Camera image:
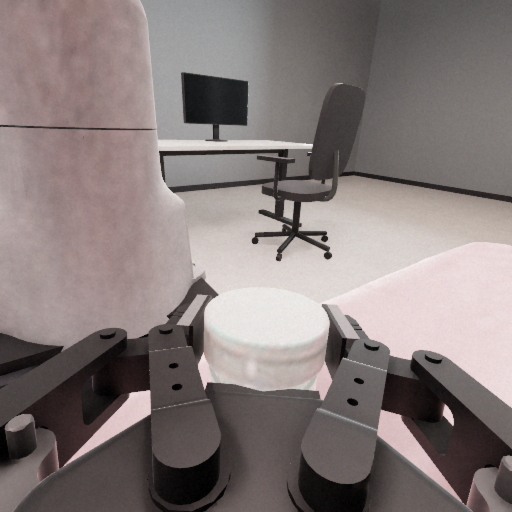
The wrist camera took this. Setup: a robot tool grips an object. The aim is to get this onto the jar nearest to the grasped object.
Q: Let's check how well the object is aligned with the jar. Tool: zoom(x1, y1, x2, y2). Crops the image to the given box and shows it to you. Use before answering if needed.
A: zoom(150, 260, 340, 450)
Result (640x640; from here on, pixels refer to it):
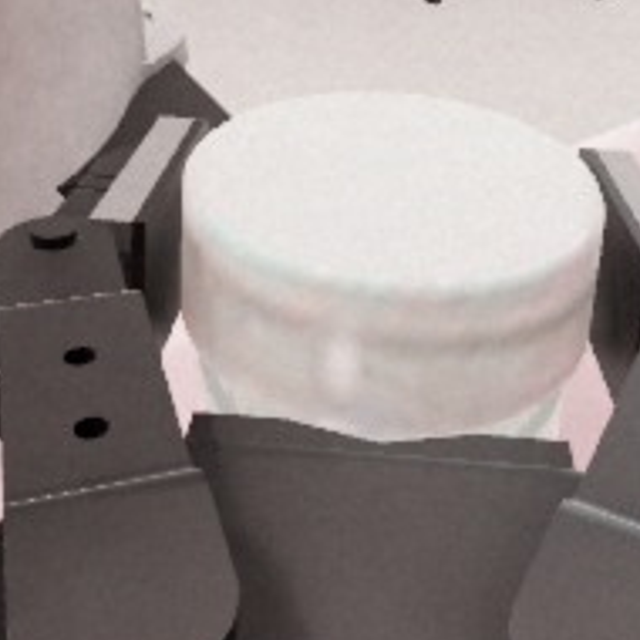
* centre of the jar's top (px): (382, 333)
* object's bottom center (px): (384, 298)
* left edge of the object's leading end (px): (185, 281)
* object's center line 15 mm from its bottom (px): (391, 200)
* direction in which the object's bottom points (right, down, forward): [-0.06, 0.96, 0.28]
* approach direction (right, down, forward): [-0.04, 0.92, 0.39]
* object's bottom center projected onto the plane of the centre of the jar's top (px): (382, 329)
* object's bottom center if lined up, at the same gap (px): (384, 302)
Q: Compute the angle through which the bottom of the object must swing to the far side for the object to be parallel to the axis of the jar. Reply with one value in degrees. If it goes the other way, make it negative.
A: 7
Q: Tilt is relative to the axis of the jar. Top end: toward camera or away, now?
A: away
